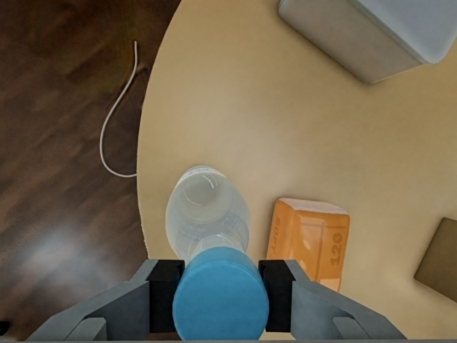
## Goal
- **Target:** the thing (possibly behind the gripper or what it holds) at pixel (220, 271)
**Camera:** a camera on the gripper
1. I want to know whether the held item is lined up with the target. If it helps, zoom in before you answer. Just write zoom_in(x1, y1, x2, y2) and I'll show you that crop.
zoom_in(140, 210, 270, 340)
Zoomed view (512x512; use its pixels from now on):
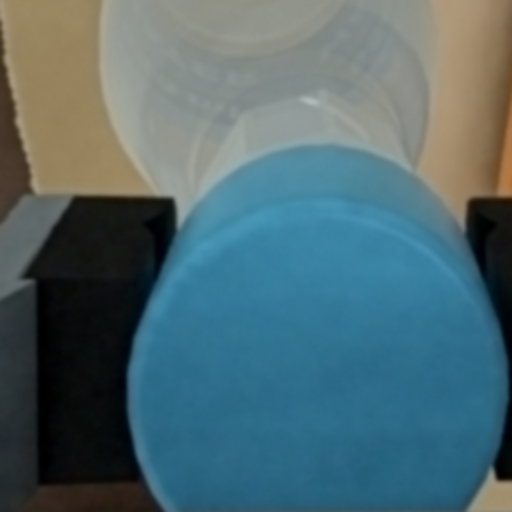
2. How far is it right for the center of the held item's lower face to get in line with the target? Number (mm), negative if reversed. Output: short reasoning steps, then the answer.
Leading end at (320, 298), target at (316, 241)
Gap along the axis ≈ 9.3 mm
Pushed straight on, it lands at (309, 244)
Its miss has a component of 7.9 px left
Scale that way ≈ 9.3 px/mm
Offset = 7.9 / 9.3 = 0.8 mm
So: 0.8
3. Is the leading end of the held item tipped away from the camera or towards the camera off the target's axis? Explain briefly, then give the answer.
Leading end at (320, 298)
10 mm back along its center line: (319, 360)
If it were straight, that would be at (334, 371)
The difference has a component of 13.6 px towards the camera
At about 10.78 px/mm, that's 13.6 / 10.78 = 1.3 mm
Its rear end leans asin(1.3 / 10) = 7° that way, so its leading end points away from the camera
So: away
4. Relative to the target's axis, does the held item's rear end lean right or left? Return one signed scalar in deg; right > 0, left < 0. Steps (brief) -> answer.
Leading end at (320, 298)
10 mm back along its center line: (319, 360)
If it were straight, that would be at (334, 371)
The difference has a component of 12.9 px left
At about 11.86 px/mm, that's 12.9 / 11.86 = 1.1 mm
Its rear end leans asin(1.1 / 10) = 6° that way, so its leading end points right
So: -6
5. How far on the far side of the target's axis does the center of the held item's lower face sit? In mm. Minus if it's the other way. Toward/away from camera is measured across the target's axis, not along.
0.2
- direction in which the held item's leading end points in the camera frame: [-0.03, 0.02, 1.00]
